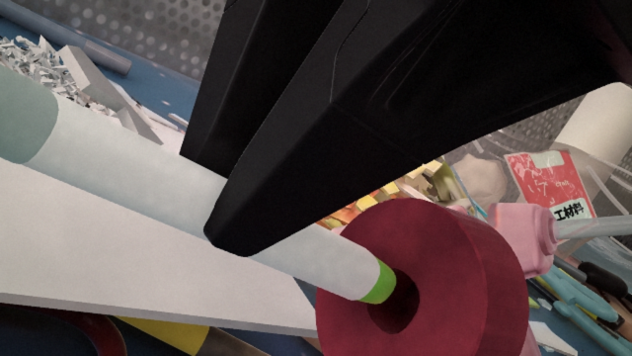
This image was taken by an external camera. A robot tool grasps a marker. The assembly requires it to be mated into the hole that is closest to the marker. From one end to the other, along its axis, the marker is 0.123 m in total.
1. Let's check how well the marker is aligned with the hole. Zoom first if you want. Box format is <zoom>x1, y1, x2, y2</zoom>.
<zoom>200, 126, 430, 356</zoom>
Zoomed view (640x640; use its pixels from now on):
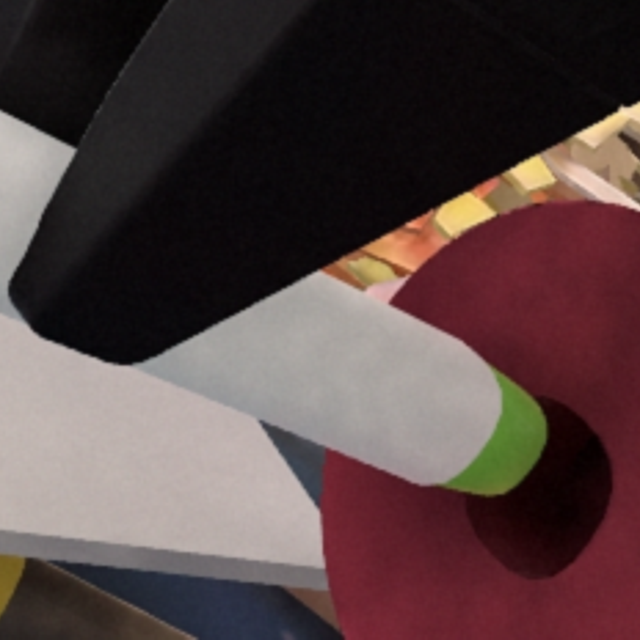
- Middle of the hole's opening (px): [536, 487]
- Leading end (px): [502, 440]
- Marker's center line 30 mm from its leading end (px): [289, 344]
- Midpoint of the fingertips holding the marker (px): [34, 291]
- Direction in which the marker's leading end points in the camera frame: [0.59, 0.34, 0.74]
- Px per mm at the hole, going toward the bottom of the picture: 12.0
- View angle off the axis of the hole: 37°
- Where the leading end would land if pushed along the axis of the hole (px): [523, 444]
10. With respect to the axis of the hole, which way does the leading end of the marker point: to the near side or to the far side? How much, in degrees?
Far side, 4°
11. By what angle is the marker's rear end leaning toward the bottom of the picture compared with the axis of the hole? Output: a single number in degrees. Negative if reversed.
-8
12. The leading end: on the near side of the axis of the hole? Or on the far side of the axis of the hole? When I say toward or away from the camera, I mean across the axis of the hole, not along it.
Far side
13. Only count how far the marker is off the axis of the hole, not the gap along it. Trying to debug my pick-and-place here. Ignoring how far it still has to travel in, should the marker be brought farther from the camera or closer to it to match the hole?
Closer
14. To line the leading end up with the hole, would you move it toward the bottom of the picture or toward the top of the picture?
Down
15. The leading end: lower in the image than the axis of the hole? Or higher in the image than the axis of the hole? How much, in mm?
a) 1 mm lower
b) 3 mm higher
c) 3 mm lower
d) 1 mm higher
b
